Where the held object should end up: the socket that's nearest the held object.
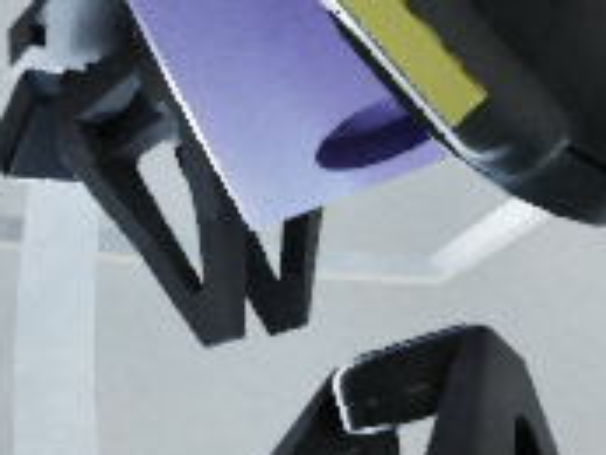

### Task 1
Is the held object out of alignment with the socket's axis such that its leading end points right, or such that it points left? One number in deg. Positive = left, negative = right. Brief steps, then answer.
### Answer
Leading end at [408, 338]
10 mm back along its center line: [426, 393]
If it were straight, that would be at [432, 391]
The difference has a component of 6.4 px left
At about 5.85 px/mm, that's 6.4 / 5.85 = 1.1 mm
Its back end leans asin(1.1 / 10) = 6° that way, so its leading end points right
=> -6

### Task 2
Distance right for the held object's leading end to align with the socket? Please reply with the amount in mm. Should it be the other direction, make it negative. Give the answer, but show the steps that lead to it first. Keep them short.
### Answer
Leading end at [408, 338], socket at [394, 130]
Gap along the axis ≈ 36.2 mm
Pushed straight in, it lands at [330, 156]
Its miss has a component of 68.3 px left
Scale that way ≈ 5.39 px/mm
Offset = 68.3 / 5.39 = 12.7 mm
=> 12.7

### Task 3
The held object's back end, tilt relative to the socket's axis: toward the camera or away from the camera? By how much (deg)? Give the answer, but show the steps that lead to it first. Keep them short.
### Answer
If it were straight, the held object would be seen about 87° from end-on
It's seen about 89° from end-on
Its back end leans 89 - 87 = 2° away from the camera, so its leading end points toward the camera
=> away, 2°
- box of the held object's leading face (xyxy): [336, 316, 480, 360]
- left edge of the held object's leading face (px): [337, 360]
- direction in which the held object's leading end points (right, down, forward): [-0.30, -0.92, 0.27]
